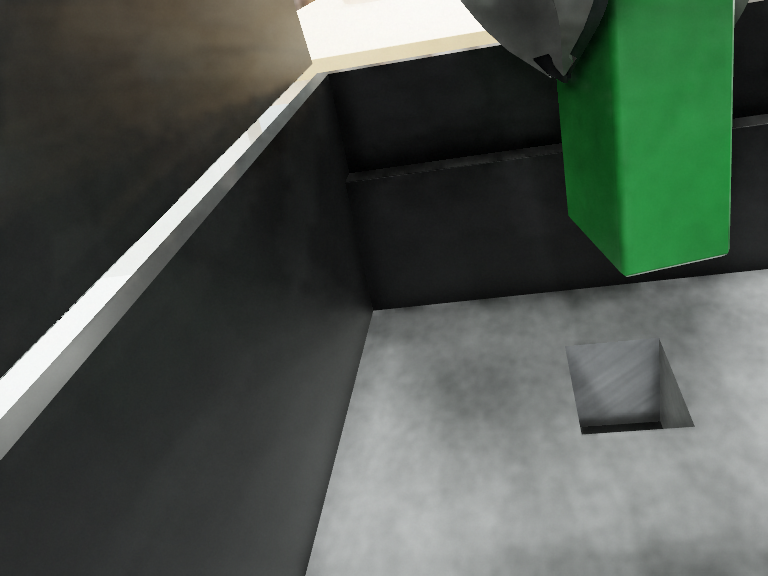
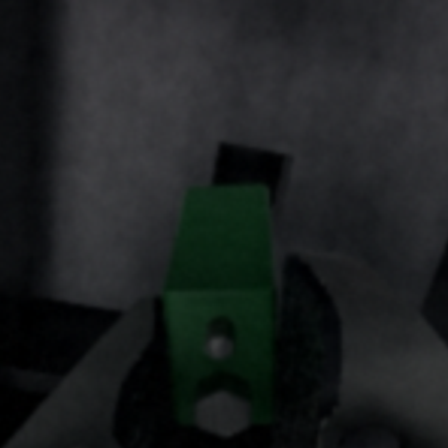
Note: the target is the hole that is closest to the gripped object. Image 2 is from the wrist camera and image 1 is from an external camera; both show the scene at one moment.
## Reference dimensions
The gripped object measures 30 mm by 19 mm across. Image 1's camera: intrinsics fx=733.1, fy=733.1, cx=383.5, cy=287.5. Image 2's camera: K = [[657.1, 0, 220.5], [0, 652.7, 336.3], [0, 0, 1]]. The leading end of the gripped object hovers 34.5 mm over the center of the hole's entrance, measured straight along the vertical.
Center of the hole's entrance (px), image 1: (623, 382)
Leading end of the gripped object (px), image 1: (641, 236)
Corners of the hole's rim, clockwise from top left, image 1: (564, 346), (659, 337), (696, 427), (581, 435)
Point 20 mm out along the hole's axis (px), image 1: (619, 300)
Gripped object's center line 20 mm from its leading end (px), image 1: (637, 132)
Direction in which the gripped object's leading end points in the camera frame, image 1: [0.19, 0.87, 0.45]
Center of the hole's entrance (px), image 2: (245, 203)
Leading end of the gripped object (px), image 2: (228, 244)
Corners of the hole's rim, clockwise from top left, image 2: (218, 140), (295, 155), (269, 259), (199, 247)
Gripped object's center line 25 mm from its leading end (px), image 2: (225, 294)
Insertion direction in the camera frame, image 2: [0.04, -0.54, 0.84]
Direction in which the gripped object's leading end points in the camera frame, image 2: [0.03, -0.54, 0.84]
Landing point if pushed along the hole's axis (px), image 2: (232, 193)
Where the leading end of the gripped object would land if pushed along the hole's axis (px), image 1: (646, 386)

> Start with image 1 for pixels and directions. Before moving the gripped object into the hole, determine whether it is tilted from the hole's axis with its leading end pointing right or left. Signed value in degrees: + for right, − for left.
+1

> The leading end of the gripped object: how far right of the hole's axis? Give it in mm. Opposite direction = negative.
+4.5

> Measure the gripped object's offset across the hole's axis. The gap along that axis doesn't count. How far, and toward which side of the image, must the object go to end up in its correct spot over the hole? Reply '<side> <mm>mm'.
left 4.5mm

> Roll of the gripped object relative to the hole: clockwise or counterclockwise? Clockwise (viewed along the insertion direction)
Counterclockwise

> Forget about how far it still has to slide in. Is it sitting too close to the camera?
Yes

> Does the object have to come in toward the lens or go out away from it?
out

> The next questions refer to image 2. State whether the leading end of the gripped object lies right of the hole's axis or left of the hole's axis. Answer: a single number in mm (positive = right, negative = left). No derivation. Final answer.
-3.9

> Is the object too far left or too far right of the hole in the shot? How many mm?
Left, 3.9 mm
